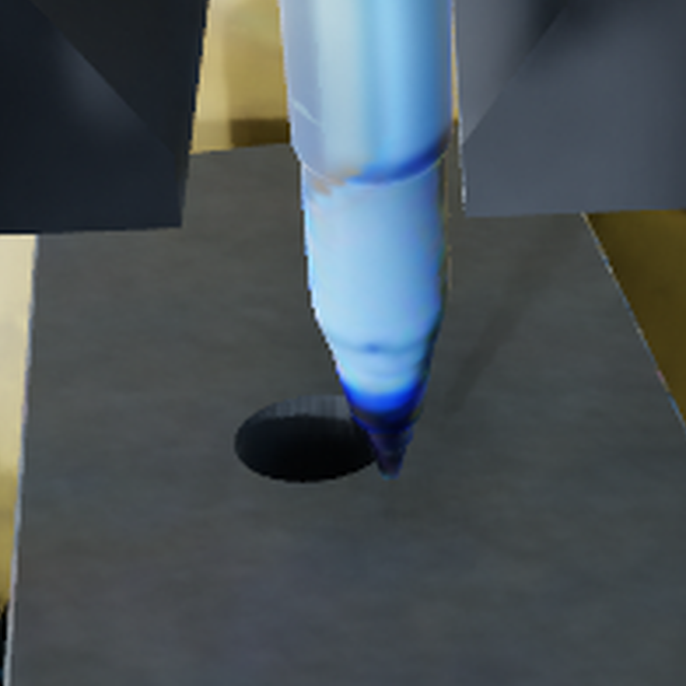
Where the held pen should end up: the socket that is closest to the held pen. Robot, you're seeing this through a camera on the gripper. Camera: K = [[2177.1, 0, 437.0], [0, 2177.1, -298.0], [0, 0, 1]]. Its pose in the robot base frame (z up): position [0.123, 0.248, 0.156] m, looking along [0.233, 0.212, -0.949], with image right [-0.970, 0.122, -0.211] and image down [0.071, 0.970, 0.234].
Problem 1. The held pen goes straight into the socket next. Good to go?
Not yet. Tilt the held pen's rear end 12° away from the camera, pivoting on its leading end. Move the held pen 5.2 mm left and 8.4 mm away from the camera. Then guide it straight in.
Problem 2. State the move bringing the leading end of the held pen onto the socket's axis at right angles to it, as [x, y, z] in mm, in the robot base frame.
[7.3, -0.6, -6.6]
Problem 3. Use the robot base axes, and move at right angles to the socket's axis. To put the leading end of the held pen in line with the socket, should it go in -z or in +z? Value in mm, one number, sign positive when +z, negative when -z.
-6.6
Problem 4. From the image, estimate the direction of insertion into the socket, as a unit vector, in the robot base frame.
[0.08, 1.00, 0.00]
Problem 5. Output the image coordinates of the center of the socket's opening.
[312, 437]
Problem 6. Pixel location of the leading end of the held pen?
[390, 477]
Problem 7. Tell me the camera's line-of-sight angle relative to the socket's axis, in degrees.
58°
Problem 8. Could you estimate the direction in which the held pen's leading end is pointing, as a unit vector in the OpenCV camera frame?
[0.03, 0.90, 0.43]
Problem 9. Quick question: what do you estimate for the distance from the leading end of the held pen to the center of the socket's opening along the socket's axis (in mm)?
1.7 mm
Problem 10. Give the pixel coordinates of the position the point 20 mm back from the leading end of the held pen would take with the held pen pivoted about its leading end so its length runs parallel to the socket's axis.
[375, 204]
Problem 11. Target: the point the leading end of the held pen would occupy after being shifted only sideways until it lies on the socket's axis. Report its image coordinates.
[311, 415]
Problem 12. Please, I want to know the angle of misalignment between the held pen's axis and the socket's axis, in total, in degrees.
12°
